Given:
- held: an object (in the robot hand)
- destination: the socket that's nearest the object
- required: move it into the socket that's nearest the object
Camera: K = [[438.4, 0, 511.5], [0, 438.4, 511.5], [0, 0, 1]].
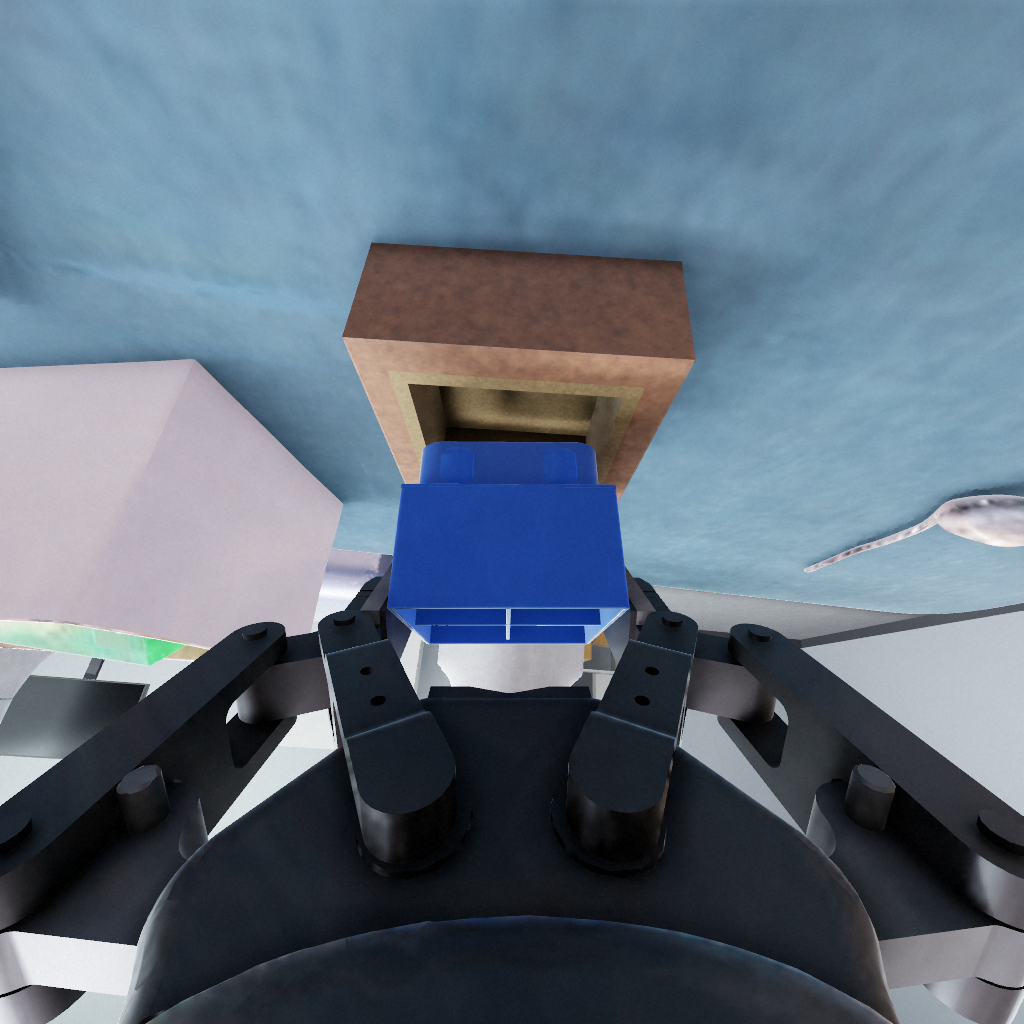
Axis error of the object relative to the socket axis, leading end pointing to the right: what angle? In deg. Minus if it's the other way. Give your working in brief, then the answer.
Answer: Leading end at (508, 484)
50 mm back along its center line: (508, 617)
If it were straight, that would be at (497, 617)
The difference has a component of 10.6 px to the right
At about 3.02 px/mm, that's 10.6 / 3.02 = 3.5 mm
Its back end leans asin(3.5 / 50) = 4° that way, so its leading end points to the left
Final answer: -4

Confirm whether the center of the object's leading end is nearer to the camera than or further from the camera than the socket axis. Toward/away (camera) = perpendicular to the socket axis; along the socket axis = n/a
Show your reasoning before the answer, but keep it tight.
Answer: Leading end at (508, 484), socket at (513, 449)
Gap along the axis ≈ 12.9 mm
Pushed straight in, it lands at (510, 455)
Its miss has a component of 6.0 px further from the camera
Scale that way ≈ 1.39 px/mm
Offset = 6.0 / 1.39 = 4.3 mm
Final answer: Further

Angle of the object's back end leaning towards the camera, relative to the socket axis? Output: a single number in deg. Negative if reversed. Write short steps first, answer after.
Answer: If it were straight, the object would be seen about 62° from end-on
It's seen about 61° from end-on
Its back end leans 62 - 61 = 1° nearer to the camera, so its leading end points further from the camera
Final answer: 1

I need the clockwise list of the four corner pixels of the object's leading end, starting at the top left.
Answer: (418, 440), (599, 441), (574, 516), (442, 515)

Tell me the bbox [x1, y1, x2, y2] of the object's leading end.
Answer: [418, 440, 599, 516]

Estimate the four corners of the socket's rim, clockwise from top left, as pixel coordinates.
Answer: (407, 383), (623, 397), (586, 495), (437, 485)

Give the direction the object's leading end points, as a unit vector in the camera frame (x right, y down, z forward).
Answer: [0.00, -0.91, 0.42]

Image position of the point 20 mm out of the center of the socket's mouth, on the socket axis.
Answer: (509, 496)

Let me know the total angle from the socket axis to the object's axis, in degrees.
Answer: 4°
